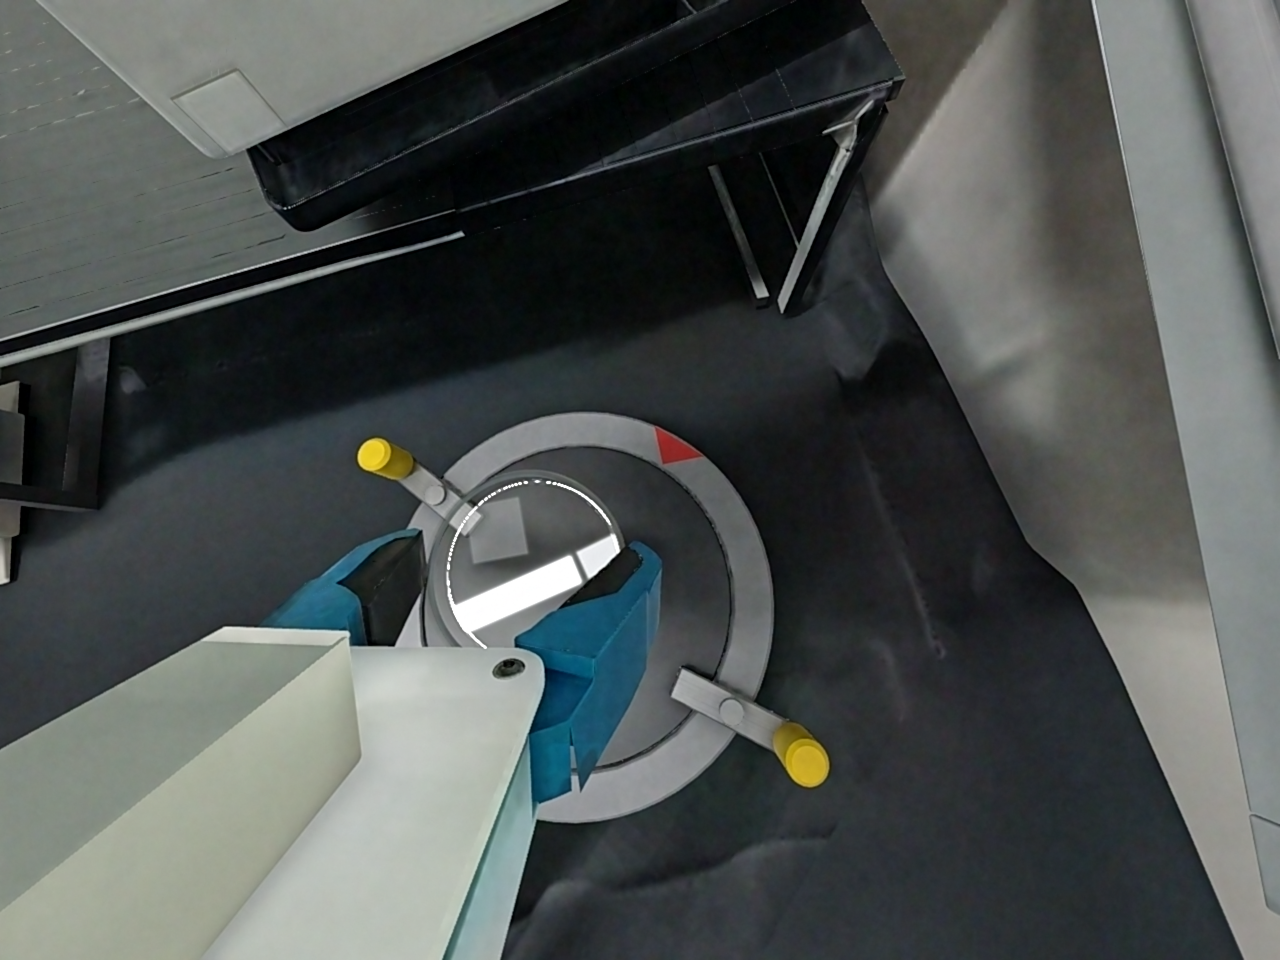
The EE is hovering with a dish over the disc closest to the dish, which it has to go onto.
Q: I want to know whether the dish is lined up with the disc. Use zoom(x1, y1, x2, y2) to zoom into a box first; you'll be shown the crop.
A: zoom(240, 290, 810, 860)
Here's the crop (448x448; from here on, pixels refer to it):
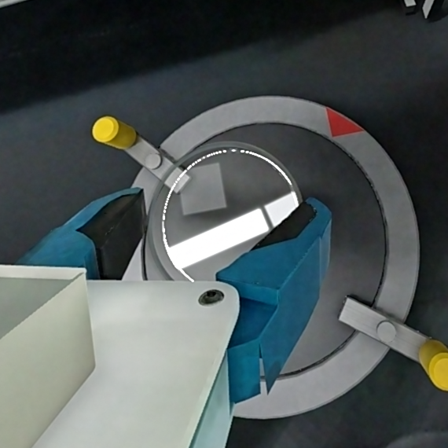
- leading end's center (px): (230, 219)
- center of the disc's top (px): (263, 238)
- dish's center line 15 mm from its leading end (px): (221, 221)
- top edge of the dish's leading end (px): (232, 148)
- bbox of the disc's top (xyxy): [143, 123, 386, 376]
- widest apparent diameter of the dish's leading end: 147 px
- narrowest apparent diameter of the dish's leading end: 139 px
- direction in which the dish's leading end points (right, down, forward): [0.08, 0.14, 0.99]
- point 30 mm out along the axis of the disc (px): (252, 240)
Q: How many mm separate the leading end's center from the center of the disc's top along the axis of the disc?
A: Unclear when looking along the axis: roughly 14 to 38 mm. A side view would settle it.
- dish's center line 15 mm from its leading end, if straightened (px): (222, 218)
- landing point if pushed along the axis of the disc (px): (242, 220)
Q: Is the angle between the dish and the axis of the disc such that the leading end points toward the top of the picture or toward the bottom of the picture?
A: up
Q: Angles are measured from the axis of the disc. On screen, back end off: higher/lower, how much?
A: Lower, 5.2°
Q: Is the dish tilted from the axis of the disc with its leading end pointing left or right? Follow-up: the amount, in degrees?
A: right, 1.5°
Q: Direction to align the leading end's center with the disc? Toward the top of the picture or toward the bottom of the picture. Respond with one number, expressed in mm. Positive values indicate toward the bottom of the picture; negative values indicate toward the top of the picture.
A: 12.7
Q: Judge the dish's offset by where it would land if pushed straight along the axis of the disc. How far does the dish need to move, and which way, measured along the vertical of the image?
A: 12.7 mm toward the bottom
